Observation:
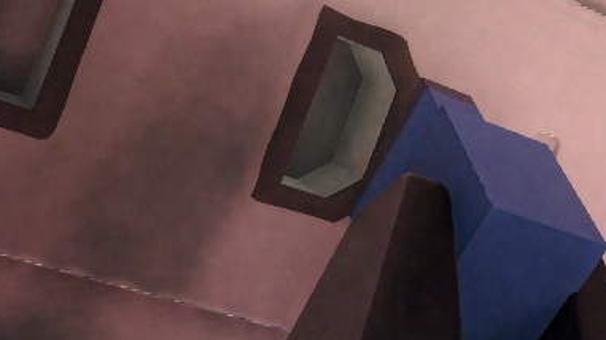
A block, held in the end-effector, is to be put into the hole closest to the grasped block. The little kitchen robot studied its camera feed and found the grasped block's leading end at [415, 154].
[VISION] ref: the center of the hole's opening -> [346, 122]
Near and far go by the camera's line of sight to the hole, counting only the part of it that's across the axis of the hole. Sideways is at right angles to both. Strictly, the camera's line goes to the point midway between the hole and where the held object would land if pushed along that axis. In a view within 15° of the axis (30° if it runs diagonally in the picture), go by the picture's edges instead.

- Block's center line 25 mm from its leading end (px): [482, 307]
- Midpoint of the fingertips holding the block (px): [455, 220]
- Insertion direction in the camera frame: [-0.44, -0.15, 0.89]
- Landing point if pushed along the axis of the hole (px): [350, 124]

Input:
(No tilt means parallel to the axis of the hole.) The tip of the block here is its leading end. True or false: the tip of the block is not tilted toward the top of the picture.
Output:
False

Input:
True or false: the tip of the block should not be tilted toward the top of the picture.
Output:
True
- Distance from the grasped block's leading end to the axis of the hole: 1 mm
